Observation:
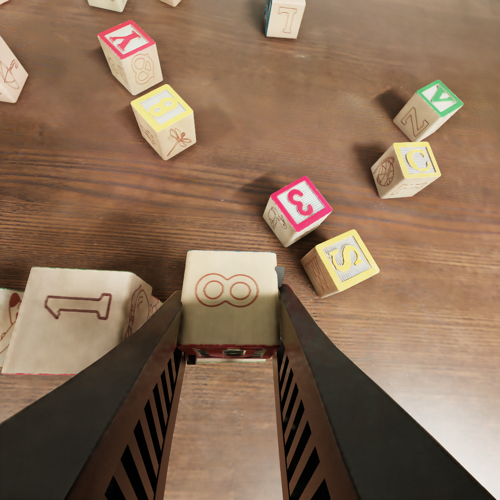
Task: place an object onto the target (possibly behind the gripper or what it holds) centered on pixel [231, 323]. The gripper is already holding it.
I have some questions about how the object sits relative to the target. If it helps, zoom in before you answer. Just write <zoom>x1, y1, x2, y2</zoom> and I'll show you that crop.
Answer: <zoom>140, 270, 290, 420</zoom>
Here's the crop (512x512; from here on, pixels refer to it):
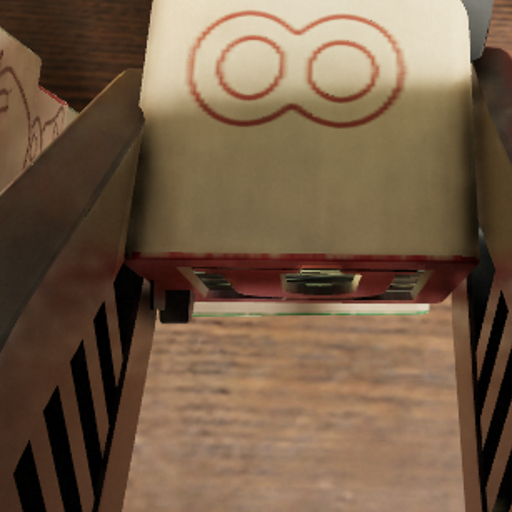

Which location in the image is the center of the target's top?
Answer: (311, 183)

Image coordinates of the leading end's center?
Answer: (311, 165)

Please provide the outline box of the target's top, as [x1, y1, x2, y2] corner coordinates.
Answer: [181, 57, 431, 318]

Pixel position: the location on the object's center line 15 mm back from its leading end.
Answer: (310, 129)

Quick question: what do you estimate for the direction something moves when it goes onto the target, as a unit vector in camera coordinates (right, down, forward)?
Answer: [-0.12, 0.30, 0.94]

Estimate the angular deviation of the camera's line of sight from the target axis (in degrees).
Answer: 4

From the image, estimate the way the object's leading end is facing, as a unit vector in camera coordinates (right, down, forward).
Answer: [-0.05, 0.47, 0.88]

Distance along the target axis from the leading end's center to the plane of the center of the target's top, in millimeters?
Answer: Hard to tell when looking along the axis: roughly 0 to 10 mm. A look from the side would settle it.

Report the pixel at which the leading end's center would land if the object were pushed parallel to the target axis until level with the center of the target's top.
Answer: (309, 169)

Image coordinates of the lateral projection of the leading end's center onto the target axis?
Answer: (313, 181)

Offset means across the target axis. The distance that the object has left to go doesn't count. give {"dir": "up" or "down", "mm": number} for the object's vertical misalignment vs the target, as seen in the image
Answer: {"dir": "up", "mm": 1.7}

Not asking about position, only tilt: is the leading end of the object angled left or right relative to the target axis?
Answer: right

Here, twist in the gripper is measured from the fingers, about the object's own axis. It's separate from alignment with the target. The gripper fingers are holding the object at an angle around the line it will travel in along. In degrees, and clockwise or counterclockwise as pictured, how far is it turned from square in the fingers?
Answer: 2 degrees, clockwise

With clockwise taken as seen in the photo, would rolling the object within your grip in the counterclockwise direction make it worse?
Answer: No

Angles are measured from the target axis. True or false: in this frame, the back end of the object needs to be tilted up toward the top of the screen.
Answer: False

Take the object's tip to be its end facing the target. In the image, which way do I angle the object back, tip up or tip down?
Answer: Tip up

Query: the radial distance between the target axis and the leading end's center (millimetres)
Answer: 1.7
